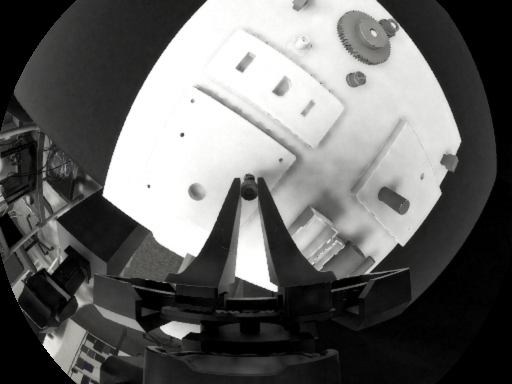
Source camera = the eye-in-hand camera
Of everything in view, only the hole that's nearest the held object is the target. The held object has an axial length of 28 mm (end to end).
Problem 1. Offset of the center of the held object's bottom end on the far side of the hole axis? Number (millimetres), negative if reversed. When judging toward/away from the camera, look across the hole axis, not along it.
-2.5
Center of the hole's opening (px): (248, 178)
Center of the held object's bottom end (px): (249, 178)
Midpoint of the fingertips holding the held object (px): (247, 180)
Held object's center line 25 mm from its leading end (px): (249, 190)
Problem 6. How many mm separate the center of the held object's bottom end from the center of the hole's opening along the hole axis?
Unclear at this size: about 0 to 12 mm. A closer look would help.
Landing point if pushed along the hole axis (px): (249, 175)
